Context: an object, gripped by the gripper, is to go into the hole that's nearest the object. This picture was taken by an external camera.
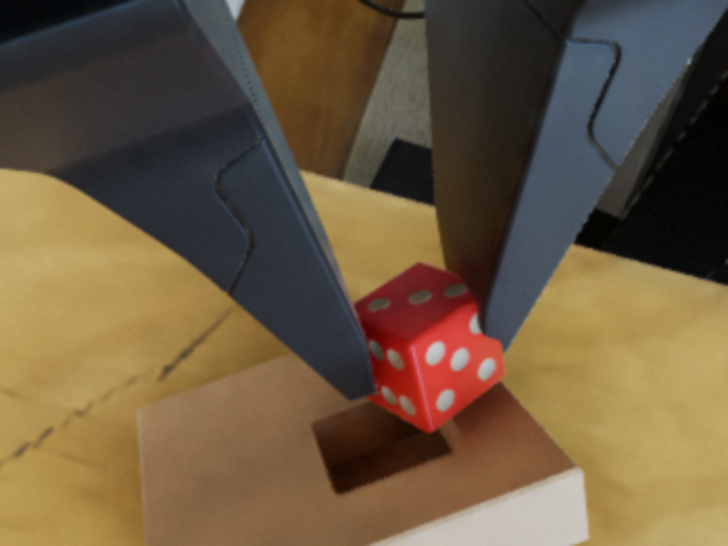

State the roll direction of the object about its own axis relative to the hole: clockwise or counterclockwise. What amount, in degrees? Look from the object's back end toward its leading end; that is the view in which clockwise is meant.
24° counterclockwise
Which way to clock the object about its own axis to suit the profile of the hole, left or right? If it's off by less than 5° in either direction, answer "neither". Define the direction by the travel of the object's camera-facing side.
left
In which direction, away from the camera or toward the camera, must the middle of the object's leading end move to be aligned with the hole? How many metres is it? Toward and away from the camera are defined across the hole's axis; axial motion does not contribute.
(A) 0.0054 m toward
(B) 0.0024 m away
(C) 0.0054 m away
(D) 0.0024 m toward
A
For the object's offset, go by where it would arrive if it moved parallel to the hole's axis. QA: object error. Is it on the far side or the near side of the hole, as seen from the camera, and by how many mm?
Far side, 5.4 mm
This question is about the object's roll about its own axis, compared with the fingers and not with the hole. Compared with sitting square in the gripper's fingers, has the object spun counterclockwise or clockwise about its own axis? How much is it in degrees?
29° counterclockwise
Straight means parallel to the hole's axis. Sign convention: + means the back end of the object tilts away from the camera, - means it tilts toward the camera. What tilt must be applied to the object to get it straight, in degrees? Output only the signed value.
+2
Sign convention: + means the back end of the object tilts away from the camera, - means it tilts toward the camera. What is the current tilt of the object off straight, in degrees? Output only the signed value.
-2
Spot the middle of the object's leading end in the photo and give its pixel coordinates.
(433, 387)
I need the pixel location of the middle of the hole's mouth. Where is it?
(384, 433)
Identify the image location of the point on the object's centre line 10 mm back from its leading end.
(421, 328)
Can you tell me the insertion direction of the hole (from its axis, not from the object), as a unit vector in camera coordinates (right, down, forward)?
[0.26, 0.79, 0.56]
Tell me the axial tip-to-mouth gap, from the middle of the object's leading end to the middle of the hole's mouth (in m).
0.0020
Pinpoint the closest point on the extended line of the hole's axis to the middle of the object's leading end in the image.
(381, 422)
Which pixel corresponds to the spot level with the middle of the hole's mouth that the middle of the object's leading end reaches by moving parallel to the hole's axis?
(435, 398)
